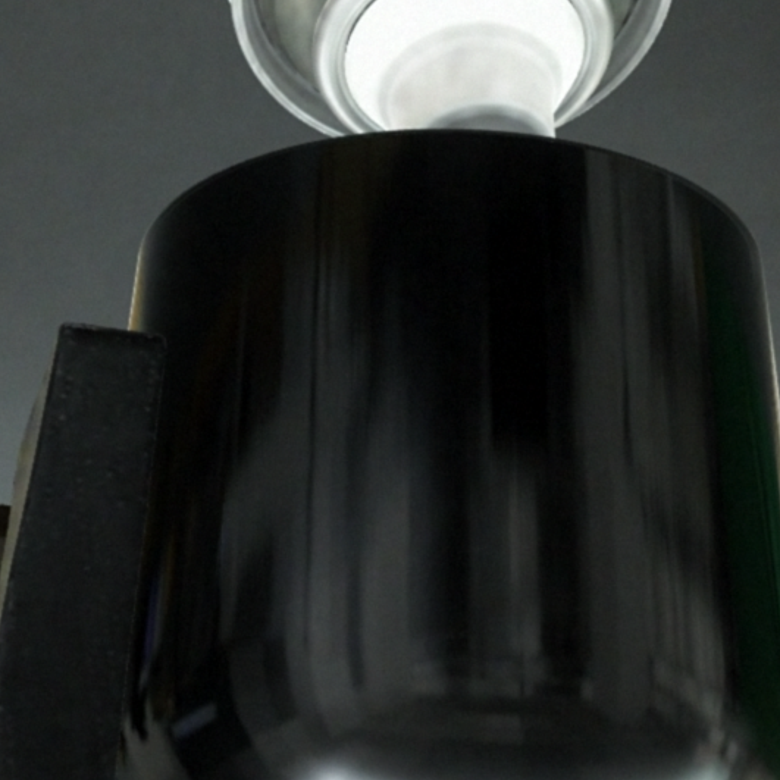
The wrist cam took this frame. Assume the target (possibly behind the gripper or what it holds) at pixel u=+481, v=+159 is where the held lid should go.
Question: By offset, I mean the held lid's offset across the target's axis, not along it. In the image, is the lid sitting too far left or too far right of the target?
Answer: Left
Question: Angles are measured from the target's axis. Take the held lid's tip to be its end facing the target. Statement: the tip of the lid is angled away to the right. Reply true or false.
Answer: true
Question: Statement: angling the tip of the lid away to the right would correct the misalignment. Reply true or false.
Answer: false
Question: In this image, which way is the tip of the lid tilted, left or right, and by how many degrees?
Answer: Right, 7.7 degrees
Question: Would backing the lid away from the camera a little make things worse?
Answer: No
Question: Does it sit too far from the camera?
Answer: No.
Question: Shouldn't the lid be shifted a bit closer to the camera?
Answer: No
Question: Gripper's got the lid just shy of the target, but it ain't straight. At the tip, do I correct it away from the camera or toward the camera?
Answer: Away
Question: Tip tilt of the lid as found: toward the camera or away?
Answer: As found, the tip is tilted 11.1° toward the camera.
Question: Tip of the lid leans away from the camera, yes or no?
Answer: No
